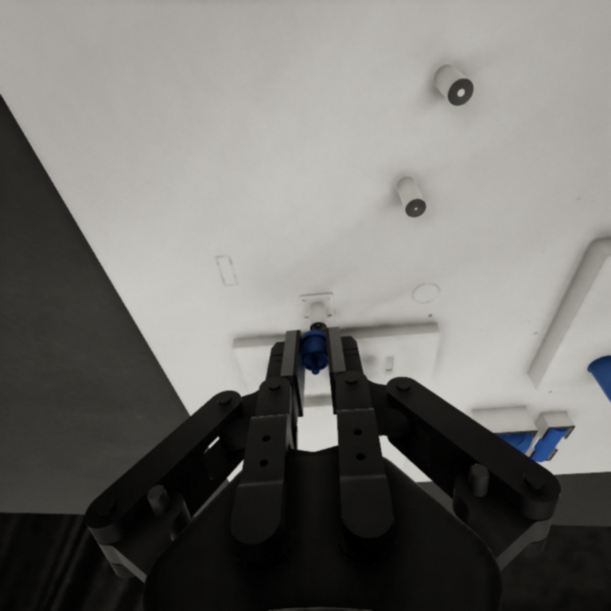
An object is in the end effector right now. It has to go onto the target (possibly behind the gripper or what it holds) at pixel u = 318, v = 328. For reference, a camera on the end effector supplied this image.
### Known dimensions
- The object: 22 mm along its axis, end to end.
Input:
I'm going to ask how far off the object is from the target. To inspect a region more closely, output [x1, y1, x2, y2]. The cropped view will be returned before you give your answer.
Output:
[280, 300, 380, 400]
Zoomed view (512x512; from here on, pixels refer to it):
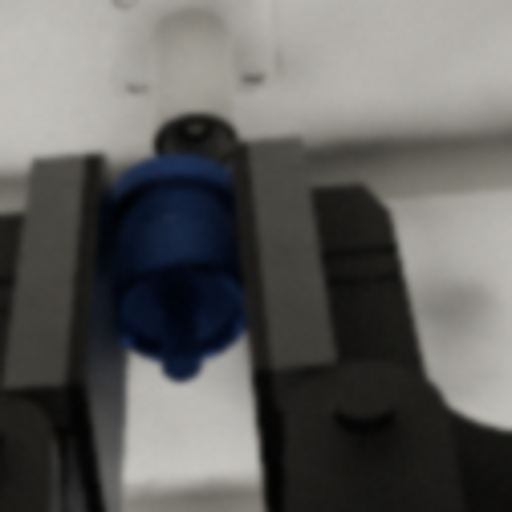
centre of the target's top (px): [196, 147]
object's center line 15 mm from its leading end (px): [180, 314]
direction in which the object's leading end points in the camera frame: [-0.01, -0.57, 0.82]
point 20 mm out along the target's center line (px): [204, 308]
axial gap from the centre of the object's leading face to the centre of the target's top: 5.2 mm
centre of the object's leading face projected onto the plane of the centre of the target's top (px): [175, 168]
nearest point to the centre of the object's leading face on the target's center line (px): [198, 186]
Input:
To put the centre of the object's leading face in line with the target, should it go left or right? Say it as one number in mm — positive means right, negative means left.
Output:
+2.2
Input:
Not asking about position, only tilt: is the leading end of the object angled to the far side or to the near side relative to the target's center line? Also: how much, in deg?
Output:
9° to the far side
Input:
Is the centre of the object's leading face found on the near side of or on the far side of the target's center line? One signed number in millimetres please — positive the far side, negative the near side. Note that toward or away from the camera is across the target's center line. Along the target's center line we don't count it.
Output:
+3.0
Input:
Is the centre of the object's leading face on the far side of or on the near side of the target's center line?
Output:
far side
